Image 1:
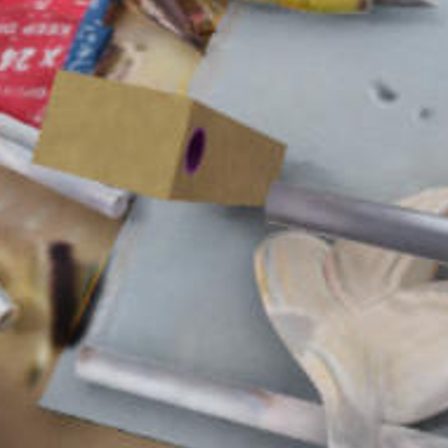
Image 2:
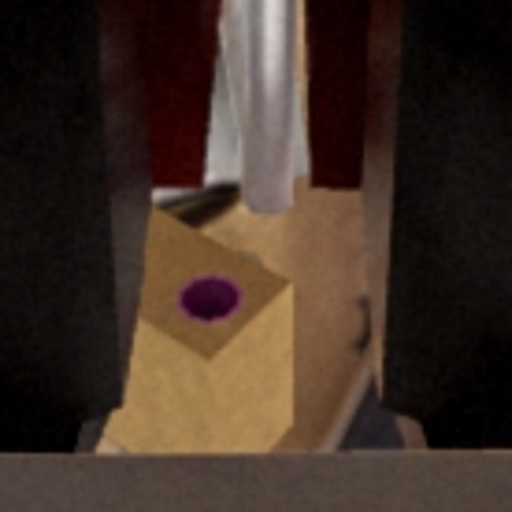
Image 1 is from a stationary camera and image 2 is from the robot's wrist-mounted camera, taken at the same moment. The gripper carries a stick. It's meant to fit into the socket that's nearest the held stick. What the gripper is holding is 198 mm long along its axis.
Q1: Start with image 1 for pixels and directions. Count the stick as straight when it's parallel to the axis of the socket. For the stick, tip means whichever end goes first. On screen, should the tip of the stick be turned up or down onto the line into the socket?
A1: up
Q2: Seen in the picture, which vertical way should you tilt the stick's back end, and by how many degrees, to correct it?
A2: Down, 2°
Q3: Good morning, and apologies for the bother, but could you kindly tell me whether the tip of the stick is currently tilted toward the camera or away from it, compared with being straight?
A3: Away
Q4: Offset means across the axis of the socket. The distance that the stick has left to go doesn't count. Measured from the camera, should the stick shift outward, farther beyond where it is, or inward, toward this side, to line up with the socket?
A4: Outward
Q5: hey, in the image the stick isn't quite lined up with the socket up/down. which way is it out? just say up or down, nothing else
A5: down
